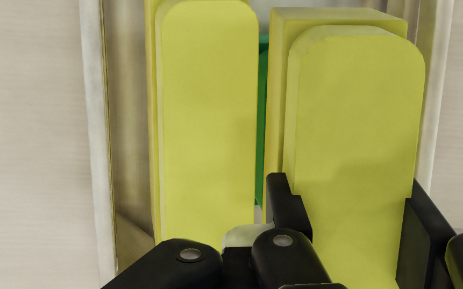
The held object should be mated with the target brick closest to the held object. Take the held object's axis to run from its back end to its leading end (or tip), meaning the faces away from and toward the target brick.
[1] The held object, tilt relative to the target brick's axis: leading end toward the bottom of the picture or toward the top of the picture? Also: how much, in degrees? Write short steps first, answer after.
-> Leading end at (311, 153)
50 mm back along its center line: (341, 213)
If it were straight, that would be at (369, 220)
The difference has a component of 7.7 px toward the top of the picture
At about 3.56 px/mm, that's 7.7 / 3.56 = 2.2 mm
Its back end leans asin(2.2 / 50) = 3° that way, so its leading end points toward the bottom of the picture
=> 3° down
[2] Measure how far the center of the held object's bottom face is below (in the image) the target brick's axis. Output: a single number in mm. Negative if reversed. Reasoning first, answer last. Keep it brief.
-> Leading end at (311, 153), target brick at (304, 145)
Gap along the axis ≈ 7.7 mm
Pushed straight on, it lands at (305, 146)
Its miss has a component of 0.6 px toward the bottom of the picture
Scale that way ≈ 2.77 px/mm
Offset = 0.6 / 2.77 = 0.2 mm
=> 0.2
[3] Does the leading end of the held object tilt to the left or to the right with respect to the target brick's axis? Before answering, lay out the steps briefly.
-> Leading end at (311, 153)
50 mm back along its center line: (341, 213)
If it were straight, that would be at (369, 220)
The difference has a component of 27.8 px to the left
At about 3.78 px/mm, that's 27.8 / 3.78 = 7.4 mm
Its back end leans asin(7.4 / 50) = 9° that way, so its leading end points to the right
=> right
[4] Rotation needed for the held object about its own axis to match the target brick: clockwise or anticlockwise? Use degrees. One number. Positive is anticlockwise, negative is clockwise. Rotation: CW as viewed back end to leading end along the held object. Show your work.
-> Across its leading end, its midline runs from (264, 153) to (359, 154)
Matched to the target brick, that would run from (264, 154) to (359, 153)
So it's rolled about 1° clockwise
=> 1
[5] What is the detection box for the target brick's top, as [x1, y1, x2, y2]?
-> [261, 57, 349, 225]
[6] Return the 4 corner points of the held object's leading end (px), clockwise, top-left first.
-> (270, 6), (372, 7), (348, 282), (259, 281)
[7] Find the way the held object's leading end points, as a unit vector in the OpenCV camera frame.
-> [0.03, -0.30, 0.95]
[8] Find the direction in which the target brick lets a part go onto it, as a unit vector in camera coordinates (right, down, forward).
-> [-0.12, -0.34, 0.93]
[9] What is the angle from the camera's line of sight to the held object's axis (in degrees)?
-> 20
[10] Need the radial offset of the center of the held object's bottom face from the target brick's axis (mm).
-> 0.3
